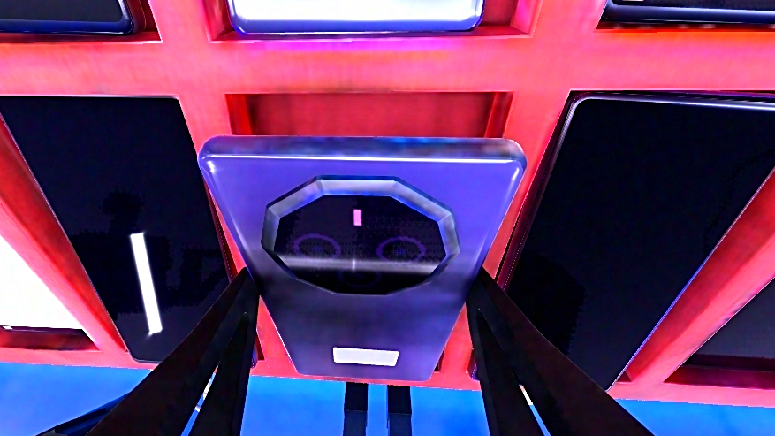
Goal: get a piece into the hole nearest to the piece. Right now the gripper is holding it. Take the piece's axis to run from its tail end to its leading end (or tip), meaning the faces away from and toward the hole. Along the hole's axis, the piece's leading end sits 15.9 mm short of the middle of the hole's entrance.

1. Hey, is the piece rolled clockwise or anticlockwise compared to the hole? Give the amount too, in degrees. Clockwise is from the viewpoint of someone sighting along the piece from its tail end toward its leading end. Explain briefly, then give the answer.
Across its leading end, its midline runs from (271, 294) to (455, 301)
Matched to the hole, that would run from (271, 294) to (455, 301)
So it's rolled about 0°
So: 0°

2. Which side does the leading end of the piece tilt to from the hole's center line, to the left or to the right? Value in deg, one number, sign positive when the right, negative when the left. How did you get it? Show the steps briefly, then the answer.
Leading end at (361, 298)
10 mm back along its center line: (360, 321)
If it were straight, that would be at (360, 319)
The difference has a component of 0.3 px to the right
At about 2.53 px/mm, that's 0.3 / 2.53 = 0.1 mm
Its tail end leans asin(0.1 / 10) = 1° that way, so its leading end points to the left
So: -1

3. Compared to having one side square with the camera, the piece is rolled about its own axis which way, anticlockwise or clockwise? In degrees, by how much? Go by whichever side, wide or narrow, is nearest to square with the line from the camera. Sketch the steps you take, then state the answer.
Across its leading end, its midline runs from (271, 294) to (455, 301)
Square to the camera, that would run from (270, 293) to (454, 303)
So it's rolled about 2° anticlockwise
So: 2° anticlockwise

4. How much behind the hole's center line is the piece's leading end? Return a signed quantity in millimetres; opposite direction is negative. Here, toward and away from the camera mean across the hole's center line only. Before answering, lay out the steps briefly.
Leading end at (361, 298), hole at (364, 272)
Gap along the axis ≈ 15.9 mm
Pushed straight in, it lands at (363, 269)
Its miss has a component of 3.4 px toward the viewer
Scale that way ≈ 1.49 px/mm
Offset = 3.4 / 1.49 = 2.3 mm
So: -2.3

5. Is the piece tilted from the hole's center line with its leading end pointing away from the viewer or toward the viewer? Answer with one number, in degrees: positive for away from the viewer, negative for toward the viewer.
-11

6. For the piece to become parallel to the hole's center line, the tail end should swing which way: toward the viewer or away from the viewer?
toward

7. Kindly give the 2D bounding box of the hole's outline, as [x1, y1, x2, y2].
[222, 90, 514, 371]

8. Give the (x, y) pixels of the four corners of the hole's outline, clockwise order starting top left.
(222, 90), (514, 91), (440, 371), (289, 363)

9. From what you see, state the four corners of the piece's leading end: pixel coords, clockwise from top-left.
(202, 131), (523, 134), (427, 367), (299, 360)

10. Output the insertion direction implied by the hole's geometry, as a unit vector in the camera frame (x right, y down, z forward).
[0.07, -0.57, 0.82]

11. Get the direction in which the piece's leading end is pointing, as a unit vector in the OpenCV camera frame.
[0.06, -0.71, 0.70]
